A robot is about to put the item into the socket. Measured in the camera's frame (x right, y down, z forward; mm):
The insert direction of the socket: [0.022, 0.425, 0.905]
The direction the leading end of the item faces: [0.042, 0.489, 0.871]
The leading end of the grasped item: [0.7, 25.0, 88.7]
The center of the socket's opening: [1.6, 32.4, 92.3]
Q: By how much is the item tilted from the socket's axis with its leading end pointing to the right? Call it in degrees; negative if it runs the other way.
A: 1
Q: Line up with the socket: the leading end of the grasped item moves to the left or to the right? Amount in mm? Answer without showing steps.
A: right, 1 mm
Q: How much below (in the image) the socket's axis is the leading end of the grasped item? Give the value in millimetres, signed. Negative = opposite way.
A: -5
